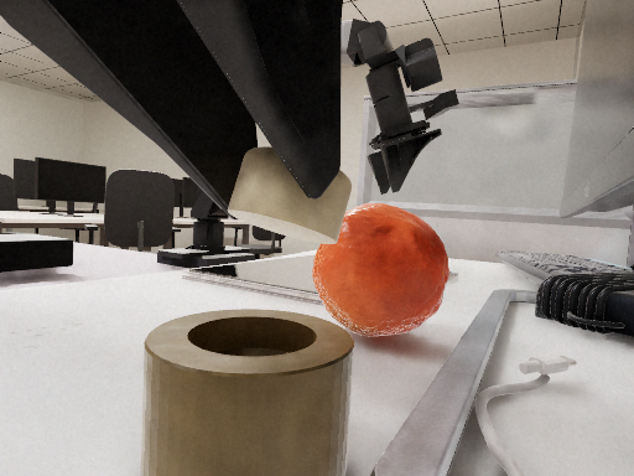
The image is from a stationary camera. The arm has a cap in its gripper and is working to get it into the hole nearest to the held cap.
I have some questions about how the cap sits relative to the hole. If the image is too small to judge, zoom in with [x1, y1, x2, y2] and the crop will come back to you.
[130, 150, 420, 440]
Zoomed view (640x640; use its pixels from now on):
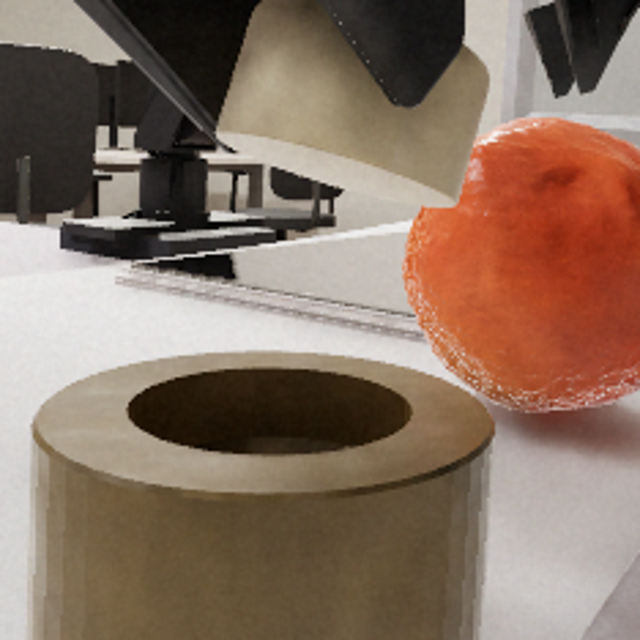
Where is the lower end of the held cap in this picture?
(336, 173)
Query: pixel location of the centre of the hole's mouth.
(273, 404)
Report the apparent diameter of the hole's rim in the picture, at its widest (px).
284
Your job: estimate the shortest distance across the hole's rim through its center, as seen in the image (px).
88
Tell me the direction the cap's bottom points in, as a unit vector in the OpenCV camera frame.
[-0.27, 0.96, -0.12]
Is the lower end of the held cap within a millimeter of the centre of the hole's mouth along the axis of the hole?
No
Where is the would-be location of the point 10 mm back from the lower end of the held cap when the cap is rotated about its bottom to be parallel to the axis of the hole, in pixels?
(341, 89)
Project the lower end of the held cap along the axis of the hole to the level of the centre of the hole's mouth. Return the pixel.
(324, 413)
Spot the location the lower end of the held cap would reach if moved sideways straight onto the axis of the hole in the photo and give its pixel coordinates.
(284, 169)
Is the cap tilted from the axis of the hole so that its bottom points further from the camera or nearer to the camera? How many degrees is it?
9 degrees nearer
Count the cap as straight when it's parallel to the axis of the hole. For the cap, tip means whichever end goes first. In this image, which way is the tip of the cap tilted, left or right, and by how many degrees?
Left, 13 degrees
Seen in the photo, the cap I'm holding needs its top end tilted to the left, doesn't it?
Yes
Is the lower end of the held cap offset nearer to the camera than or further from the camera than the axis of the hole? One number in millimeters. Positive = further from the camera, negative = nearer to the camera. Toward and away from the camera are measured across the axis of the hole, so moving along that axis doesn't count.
-3
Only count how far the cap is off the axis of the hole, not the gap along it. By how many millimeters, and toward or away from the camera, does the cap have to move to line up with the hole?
3 mm away from the camera.
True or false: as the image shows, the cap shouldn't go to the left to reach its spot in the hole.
False
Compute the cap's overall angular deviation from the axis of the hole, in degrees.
16
